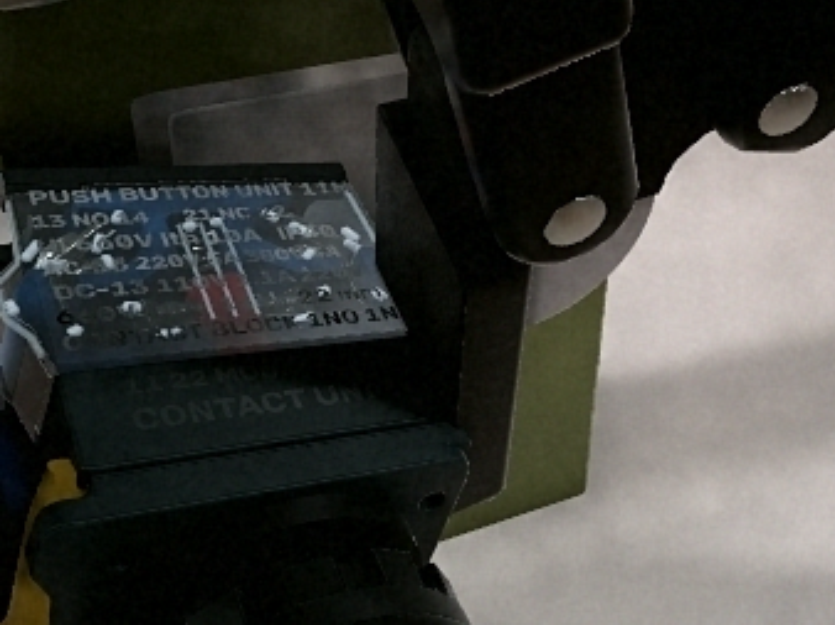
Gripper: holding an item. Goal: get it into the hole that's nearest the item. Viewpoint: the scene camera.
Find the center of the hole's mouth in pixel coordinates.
[351, 192]

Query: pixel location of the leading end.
[150, 274]

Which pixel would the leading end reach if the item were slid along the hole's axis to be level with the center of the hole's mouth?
[143, 239]

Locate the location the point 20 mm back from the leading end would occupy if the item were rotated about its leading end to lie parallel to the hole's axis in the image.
[180, 424]

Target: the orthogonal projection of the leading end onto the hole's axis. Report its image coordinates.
[363, 224]

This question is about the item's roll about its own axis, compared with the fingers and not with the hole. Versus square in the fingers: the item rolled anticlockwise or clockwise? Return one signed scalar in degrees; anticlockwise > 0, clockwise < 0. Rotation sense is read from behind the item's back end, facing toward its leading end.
-17

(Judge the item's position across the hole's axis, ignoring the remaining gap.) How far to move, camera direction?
1.8 mm away from the camera.

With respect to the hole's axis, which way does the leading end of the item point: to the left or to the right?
Left

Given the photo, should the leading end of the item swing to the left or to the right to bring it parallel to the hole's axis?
Right

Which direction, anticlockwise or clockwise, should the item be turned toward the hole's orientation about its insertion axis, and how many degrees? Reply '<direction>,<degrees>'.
anticlockwise,17

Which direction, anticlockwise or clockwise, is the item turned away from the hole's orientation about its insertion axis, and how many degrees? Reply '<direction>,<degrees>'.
clockwise,17

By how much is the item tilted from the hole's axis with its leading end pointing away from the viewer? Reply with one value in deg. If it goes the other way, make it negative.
-2

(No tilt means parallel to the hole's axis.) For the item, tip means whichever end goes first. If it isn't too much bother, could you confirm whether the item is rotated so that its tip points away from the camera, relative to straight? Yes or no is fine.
No
